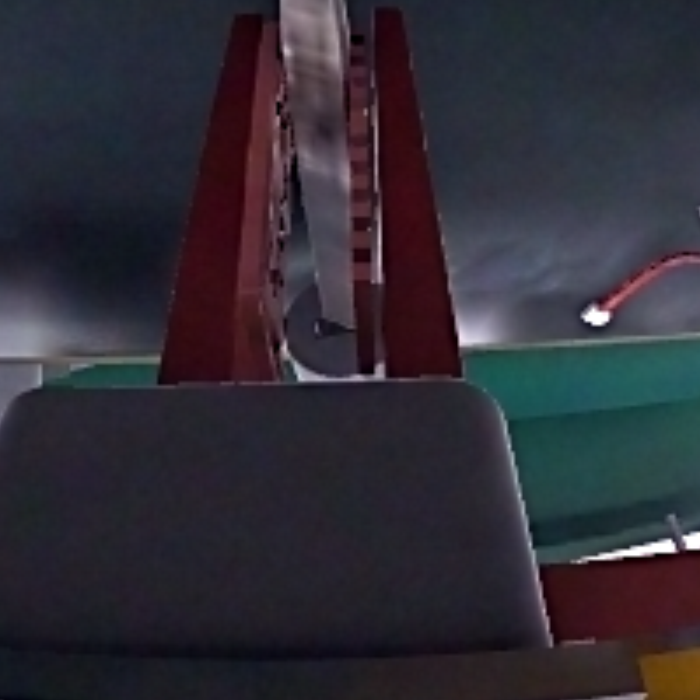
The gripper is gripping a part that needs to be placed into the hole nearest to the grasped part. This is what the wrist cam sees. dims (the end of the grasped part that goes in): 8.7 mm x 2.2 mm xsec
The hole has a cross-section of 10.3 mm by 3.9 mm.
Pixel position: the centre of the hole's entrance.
(342, 324)
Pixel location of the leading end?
(344, 320)
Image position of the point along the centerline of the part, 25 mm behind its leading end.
(337, 253)
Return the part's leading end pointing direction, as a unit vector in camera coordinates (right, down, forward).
[-0.03, 0.51, 0.86]
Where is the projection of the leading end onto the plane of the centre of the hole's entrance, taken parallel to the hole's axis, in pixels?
(345, 324)
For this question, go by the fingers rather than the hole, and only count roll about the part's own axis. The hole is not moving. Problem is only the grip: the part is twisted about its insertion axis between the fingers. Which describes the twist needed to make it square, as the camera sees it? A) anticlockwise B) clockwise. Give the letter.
A
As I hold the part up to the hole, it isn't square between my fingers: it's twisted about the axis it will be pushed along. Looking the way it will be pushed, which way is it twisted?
Clockwise
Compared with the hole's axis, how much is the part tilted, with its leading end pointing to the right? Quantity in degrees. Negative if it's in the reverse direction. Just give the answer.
-4
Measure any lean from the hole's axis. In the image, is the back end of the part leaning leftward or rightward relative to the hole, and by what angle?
Rightward, 4°
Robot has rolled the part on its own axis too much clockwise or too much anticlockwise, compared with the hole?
clockwise
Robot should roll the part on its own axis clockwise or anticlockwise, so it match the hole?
anticlockwise
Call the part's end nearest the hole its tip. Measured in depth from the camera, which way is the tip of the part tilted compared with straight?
Away from the camera
